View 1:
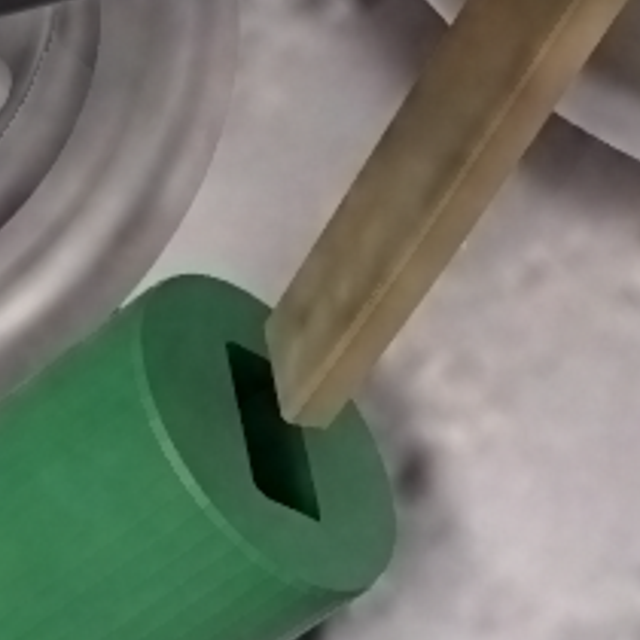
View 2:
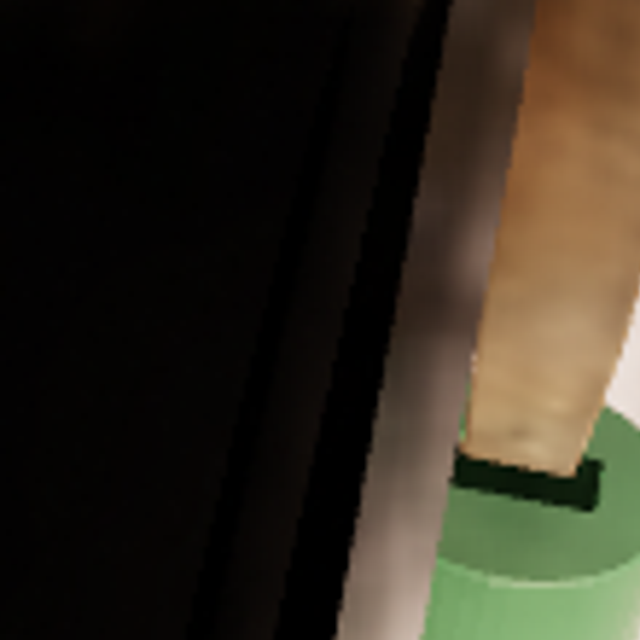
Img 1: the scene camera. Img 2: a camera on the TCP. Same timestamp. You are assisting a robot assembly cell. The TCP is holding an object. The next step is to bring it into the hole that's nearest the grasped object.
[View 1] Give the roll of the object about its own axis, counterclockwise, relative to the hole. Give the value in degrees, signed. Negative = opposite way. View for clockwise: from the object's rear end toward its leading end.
-1
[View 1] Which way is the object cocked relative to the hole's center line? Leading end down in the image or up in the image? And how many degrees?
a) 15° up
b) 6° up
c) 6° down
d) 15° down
d
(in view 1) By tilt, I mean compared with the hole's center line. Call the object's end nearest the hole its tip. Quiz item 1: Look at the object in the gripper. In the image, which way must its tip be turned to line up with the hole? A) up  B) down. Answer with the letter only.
A
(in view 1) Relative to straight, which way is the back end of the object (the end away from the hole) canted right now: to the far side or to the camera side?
Camera side
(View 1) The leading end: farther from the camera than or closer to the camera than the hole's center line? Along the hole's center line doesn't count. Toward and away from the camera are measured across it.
closer
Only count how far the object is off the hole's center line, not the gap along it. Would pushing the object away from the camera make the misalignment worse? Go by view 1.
No
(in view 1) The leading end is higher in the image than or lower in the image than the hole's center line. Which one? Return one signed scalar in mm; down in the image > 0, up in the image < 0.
-1.9
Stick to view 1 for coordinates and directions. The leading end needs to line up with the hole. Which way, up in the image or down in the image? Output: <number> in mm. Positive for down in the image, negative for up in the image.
1.9
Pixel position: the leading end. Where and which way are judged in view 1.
(294,374)
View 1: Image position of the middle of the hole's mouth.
(272,429)
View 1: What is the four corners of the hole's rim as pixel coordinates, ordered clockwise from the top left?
(223,336), (288,370), (322,523), (255,491)
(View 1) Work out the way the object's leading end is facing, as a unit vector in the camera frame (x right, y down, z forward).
[-0.45, 0.64, 0.62]
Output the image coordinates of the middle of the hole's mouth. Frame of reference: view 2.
(519,471)
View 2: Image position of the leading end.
(521,447)
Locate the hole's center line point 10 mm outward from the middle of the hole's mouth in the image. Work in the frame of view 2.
(543,354)
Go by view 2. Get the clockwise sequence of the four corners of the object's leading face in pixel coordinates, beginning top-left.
(468,417), (582,441), (575,478), (459,453)
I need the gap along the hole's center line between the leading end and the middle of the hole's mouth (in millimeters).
4.1
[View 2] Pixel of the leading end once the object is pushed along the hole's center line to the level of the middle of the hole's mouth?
(511,494)
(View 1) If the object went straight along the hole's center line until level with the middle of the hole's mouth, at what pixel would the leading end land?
(242,411)
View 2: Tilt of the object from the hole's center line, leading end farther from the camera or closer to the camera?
farther
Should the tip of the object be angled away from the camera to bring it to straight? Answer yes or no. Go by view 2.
no
